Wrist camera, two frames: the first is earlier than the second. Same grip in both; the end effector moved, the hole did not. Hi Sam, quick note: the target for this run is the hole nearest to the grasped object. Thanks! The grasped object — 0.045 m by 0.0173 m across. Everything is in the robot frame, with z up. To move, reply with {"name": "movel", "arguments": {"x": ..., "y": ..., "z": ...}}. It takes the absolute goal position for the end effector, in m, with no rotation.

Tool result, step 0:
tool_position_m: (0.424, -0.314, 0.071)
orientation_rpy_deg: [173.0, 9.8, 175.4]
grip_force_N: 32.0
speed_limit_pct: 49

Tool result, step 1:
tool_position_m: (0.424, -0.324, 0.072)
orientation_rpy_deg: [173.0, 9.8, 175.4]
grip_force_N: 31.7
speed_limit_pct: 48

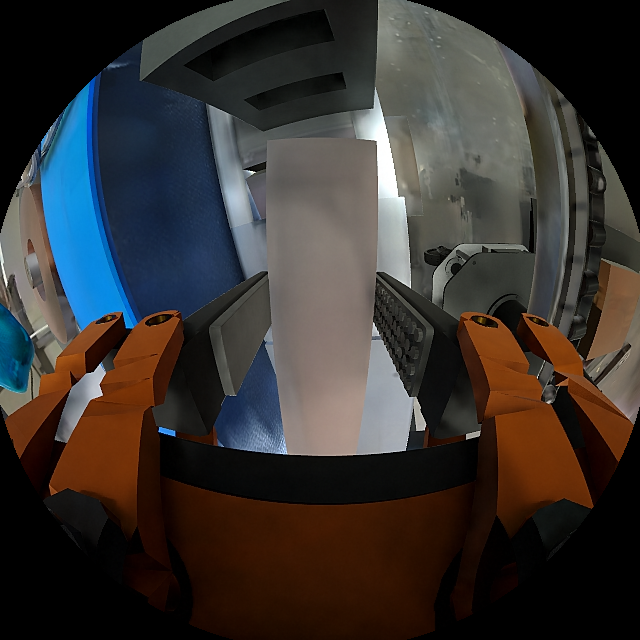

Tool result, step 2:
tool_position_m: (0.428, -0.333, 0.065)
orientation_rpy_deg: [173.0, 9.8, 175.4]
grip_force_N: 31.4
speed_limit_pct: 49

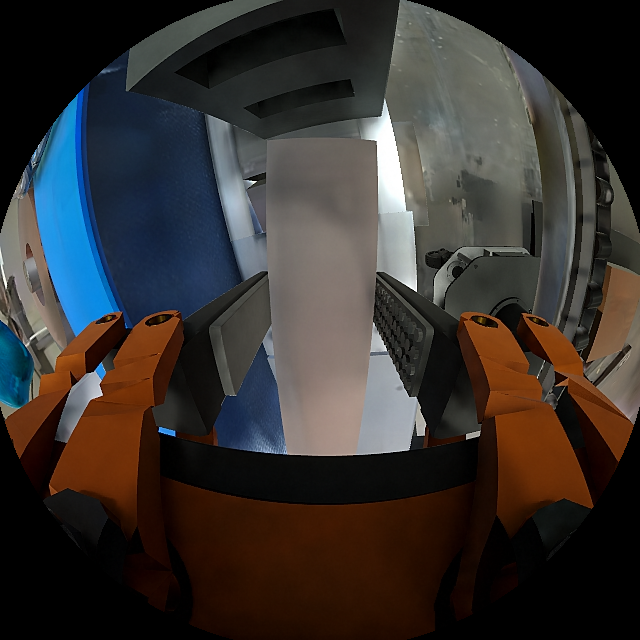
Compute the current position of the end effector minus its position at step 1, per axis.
(0.004, -0.009, -0.007)
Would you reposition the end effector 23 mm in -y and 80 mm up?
{"name": "movel", "arguments": {"x": 0.428, "y": -0.356, "z": 0.145}}
